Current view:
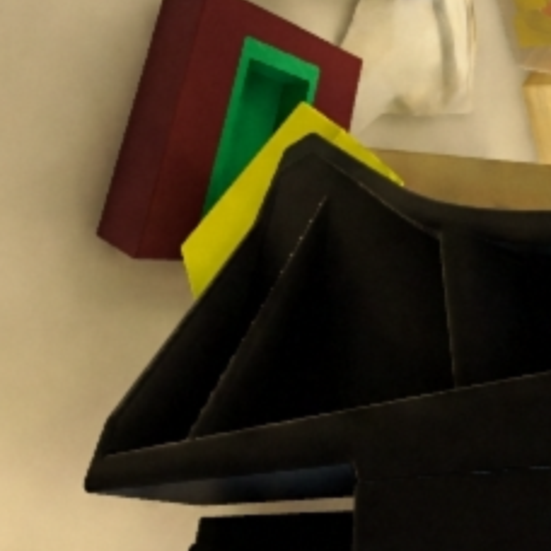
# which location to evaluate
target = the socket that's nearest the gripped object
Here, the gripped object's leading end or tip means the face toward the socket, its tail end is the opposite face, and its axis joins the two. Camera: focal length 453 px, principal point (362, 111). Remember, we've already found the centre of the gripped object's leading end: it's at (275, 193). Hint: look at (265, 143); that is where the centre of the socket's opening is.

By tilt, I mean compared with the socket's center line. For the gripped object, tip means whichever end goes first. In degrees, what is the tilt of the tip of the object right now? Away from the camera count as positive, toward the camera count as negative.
+13°

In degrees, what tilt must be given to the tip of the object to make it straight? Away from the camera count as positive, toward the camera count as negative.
-13°

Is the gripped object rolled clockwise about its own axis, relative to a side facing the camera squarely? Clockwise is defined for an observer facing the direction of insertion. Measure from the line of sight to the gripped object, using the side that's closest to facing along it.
No

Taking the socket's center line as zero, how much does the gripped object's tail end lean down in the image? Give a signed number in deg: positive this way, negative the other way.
+19

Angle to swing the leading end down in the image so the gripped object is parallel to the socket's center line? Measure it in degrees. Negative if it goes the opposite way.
+19

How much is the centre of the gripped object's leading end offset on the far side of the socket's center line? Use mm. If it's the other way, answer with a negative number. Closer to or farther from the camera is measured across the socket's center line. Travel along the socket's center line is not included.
-9.7

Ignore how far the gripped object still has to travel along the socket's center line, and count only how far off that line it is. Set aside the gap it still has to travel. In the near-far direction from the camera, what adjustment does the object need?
Move it farther from the camera.

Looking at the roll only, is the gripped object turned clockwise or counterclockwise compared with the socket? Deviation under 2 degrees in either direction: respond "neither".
Clockwise

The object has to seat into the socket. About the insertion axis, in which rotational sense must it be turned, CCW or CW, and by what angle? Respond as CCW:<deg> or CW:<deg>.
CCW:19
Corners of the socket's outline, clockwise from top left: (250, 57), (310, 81), (279, 224), (211, 217)
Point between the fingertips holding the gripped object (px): (338, 166)
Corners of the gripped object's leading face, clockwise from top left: (301, 99), (358, 148), (250, 281), (178, 246)
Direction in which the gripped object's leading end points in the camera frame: [-0.48, -0.28, 0.83]
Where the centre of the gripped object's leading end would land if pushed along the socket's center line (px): (234, 184)
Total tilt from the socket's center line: 23 degrees
